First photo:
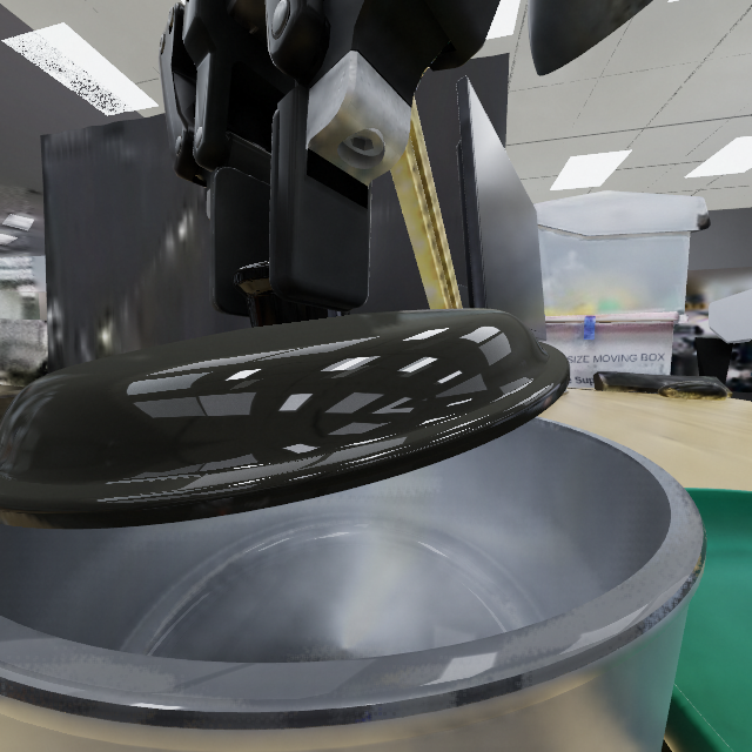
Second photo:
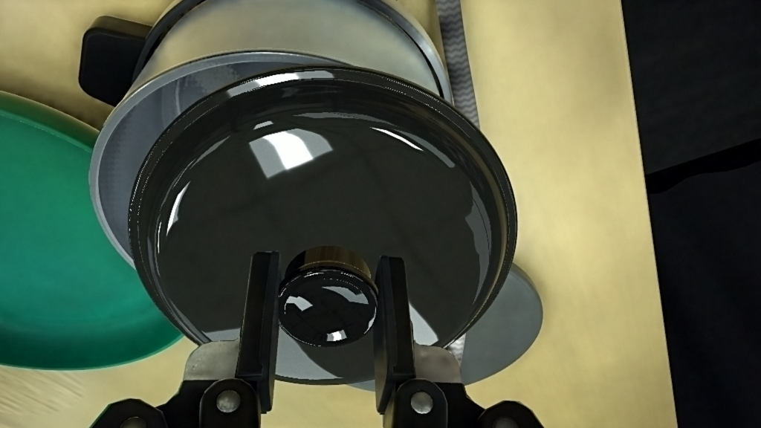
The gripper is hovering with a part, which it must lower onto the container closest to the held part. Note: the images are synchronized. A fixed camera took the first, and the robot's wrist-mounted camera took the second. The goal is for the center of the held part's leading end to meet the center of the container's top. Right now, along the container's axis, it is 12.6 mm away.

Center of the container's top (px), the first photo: [346, 428]
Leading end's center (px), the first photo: [311, 374]
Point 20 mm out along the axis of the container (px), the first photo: [347, 348]
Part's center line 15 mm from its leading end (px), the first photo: [302, 320]
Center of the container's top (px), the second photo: [286, 220]
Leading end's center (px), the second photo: [328, 250]
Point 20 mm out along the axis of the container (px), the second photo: [280, 266]
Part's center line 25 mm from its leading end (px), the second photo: [327, 303]
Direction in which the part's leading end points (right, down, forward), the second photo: [-0.07, -0.54, 0.84]
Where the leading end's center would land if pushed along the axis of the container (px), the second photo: [329, 222]
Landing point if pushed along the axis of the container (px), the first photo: [311, 419]
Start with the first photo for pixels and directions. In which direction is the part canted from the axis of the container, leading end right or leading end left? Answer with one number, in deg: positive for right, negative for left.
9.2
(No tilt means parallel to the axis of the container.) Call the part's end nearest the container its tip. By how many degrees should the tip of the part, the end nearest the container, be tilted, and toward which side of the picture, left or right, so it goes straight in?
9.2° to the left
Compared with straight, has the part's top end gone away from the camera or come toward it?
Toward
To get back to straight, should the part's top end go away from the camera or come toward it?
Away
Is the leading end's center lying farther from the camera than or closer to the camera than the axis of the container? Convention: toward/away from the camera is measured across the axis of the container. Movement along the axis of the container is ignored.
Farther
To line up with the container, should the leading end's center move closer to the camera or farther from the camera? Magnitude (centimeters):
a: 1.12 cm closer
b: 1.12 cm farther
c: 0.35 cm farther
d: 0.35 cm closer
a
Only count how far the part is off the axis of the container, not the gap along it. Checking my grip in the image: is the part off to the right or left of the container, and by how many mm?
Left, 9.2 mm
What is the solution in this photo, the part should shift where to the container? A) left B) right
B
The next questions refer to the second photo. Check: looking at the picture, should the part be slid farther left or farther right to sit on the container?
Farther left
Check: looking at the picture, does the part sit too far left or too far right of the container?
Too far right
